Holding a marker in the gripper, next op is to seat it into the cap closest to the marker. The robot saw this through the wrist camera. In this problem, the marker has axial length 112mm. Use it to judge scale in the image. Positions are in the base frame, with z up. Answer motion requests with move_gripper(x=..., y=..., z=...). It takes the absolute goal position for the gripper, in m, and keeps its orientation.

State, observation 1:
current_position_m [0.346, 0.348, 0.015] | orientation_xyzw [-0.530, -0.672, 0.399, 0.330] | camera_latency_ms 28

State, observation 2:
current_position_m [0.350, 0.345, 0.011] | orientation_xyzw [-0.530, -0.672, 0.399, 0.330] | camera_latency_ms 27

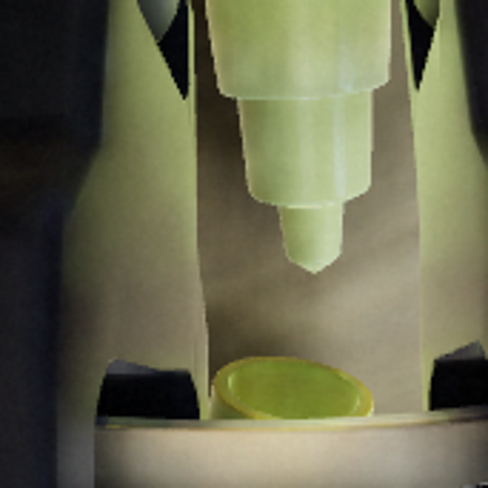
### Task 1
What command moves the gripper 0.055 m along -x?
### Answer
move_gripper(x=0.295, y=0.345, z=0.011)
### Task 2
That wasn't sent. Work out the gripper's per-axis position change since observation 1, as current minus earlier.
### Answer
[0.004, -0.003, -0.004]
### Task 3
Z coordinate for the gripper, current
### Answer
0.011 m
